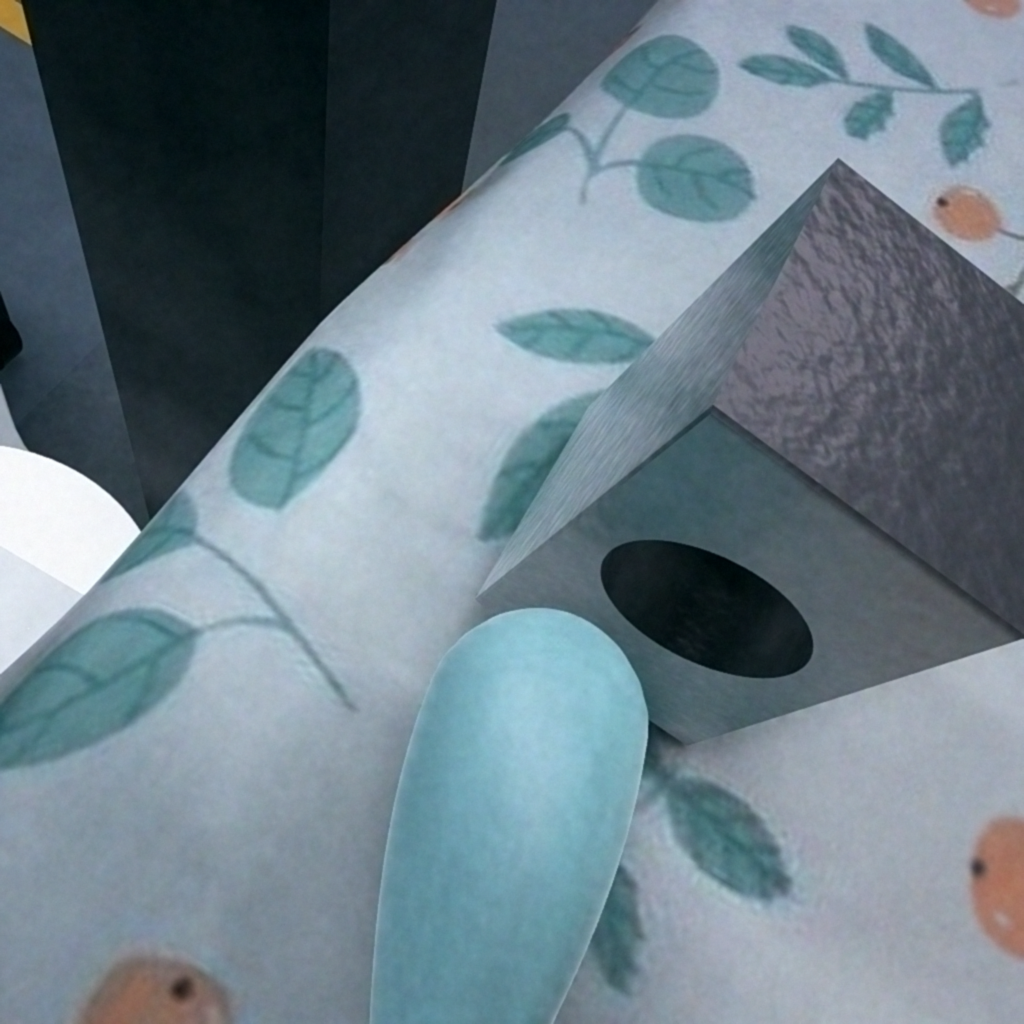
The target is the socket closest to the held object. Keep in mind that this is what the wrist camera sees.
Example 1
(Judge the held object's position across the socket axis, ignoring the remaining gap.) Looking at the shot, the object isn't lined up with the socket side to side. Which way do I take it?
Right
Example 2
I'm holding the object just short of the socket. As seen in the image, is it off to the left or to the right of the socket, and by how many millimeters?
To the left, 17.8 mm
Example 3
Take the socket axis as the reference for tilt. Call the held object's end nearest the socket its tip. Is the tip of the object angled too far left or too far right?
Too far left
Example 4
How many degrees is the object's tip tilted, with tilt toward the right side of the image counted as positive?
-11°
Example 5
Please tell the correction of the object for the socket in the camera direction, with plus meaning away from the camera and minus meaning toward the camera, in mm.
-3.8 mm
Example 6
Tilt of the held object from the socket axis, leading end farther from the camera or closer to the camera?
Closer
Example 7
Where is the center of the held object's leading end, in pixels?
[563, 618]
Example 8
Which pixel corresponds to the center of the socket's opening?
[703, 612]
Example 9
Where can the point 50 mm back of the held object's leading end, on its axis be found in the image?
[466, 972]
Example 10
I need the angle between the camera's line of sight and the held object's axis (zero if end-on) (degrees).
67°
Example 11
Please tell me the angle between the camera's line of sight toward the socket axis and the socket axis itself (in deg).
60°
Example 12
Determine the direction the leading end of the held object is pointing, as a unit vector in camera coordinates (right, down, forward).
[0.27, -0.84, 0.47]
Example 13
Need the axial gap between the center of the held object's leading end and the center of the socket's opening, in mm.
9.4 mm
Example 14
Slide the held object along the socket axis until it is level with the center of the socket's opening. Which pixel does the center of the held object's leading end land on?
[589, 570]
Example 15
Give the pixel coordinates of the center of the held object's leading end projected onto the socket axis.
[679, 664]
